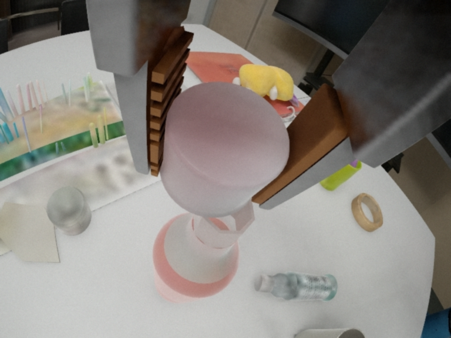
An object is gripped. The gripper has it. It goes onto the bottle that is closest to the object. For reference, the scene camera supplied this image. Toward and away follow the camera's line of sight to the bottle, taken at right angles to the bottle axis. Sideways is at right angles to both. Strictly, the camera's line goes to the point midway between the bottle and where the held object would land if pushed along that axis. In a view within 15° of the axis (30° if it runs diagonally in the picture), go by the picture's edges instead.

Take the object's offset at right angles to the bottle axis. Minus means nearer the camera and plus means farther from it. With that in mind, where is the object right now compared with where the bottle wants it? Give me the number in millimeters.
-6.3 mm
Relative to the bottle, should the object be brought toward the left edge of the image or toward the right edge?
It should be brought toward the right edge.
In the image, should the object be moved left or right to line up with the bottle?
Right
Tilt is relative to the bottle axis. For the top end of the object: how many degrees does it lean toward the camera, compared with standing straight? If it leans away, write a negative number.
+12.4°
